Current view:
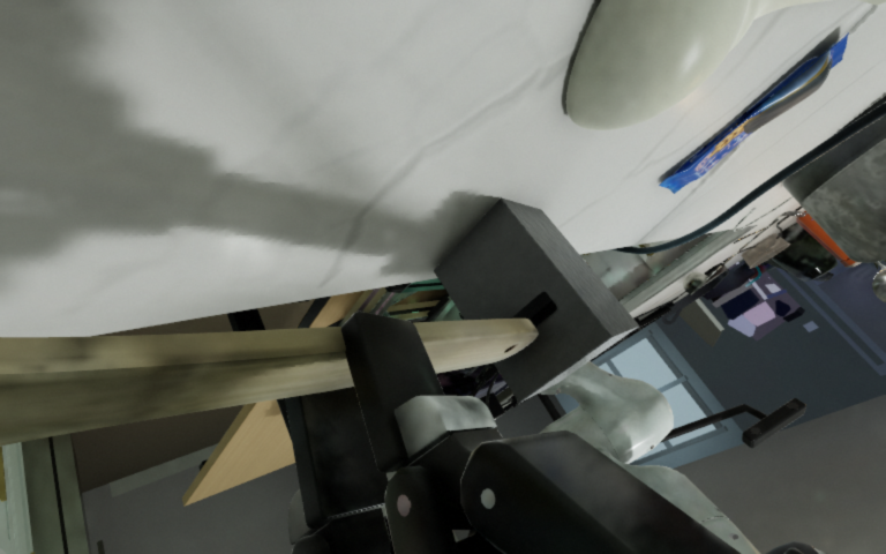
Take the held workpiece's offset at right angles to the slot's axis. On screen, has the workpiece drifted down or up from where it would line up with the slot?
Down
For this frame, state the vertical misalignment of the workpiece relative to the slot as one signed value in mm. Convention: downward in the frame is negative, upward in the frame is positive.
-10 mm
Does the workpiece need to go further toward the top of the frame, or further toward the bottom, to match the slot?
Further toward the top
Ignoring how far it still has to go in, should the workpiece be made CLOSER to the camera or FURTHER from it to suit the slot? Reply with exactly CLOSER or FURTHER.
CLOSER
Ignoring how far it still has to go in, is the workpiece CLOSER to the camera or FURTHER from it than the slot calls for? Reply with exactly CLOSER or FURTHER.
FURTHER
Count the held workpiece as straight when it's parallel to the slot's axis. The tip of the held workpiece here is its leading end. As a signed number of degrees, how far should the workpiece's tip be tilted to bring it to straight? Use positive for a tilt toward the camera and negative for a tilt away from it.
+5°
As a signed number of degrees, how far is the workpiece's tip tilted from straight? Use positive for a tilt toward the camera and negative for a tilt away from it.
-5°
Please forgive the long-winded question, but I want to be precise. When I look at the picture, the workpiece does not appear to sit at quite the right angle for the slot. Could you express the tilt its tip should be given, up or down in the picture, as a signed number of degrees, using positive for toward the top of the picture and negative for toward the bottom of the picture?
+4°
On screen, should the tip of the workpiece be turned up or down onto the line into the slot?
up
